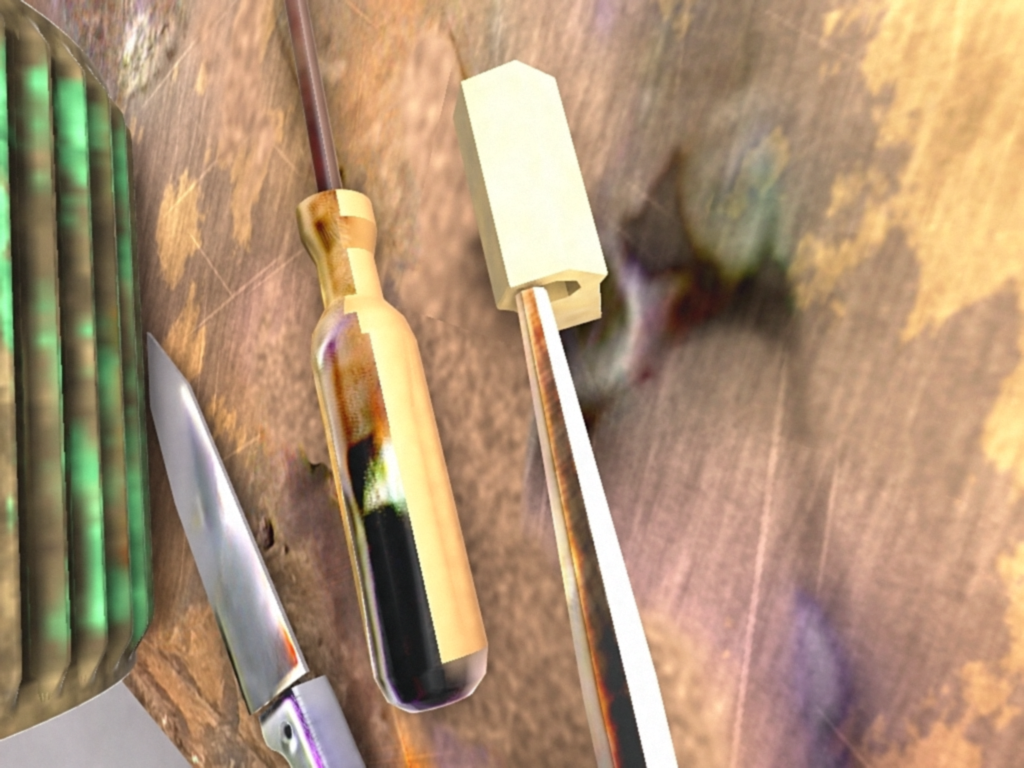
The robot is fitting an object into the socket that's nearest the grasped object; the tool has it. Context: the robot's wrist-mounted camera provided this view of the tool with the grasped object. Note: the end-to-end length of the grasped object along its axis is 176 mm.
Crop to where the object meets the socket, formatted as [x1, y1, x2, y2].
[440, 240, 670, 470]
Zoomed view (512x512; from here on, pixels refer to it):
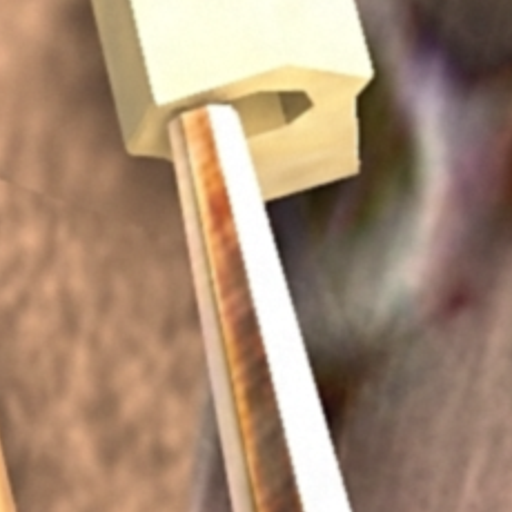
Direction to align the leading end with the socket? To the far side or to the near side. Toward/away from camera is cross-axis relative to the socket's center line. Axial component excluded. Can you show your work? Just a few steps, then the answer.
Leading end at (202,118), socket at (248,117)
Gap along the axis ≈ 1.0 mm
Pushed straight in, it lands at (199,106)
Its miss has a component of 22.0 px to the near side
Scale that way ≈ 3.85 px/mm
Offset = 22.0 / 3.85 = 5.7 mm
Final answer: Far side
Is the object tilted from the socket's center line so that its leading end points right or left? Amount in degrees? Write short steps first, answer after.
Leading end at (202,118)
20 mm back along its center line: (254,349)
If it were straight, that would be at (258,347)
The difference has a component of 4.4 px left
At about 12.38 px/mm, that's 4.4 / 12.38 = 0.4 mm
Its tail end leans asin(0.4 / 20) = 1° that way, so its leading end points right
Final answer: Right, 1 degree
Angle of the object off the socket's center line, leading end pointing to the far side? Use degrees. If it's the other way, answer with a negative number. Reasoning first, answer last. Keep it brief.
Leading end at (202,118)
20 mm back along its center line: (254,349)
If it were straight, that would be at (258,347)
The difference has a component of 1.0 px to the far side
At about 2.22 px/mm, that's 1.0 / 2.22 = 0.5 mm
Its tail end leans asin(0.5 / 20) = 1° that way, so its leading end points to the near side
Final answer: -1
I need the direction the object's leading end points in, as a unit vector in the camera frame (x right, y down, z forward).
[-0.21, -0.96, 0.19]
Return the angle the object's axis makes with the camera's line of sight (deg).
72 degrees
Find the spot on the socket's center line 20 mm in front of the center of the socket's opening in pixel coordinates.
(303,336)
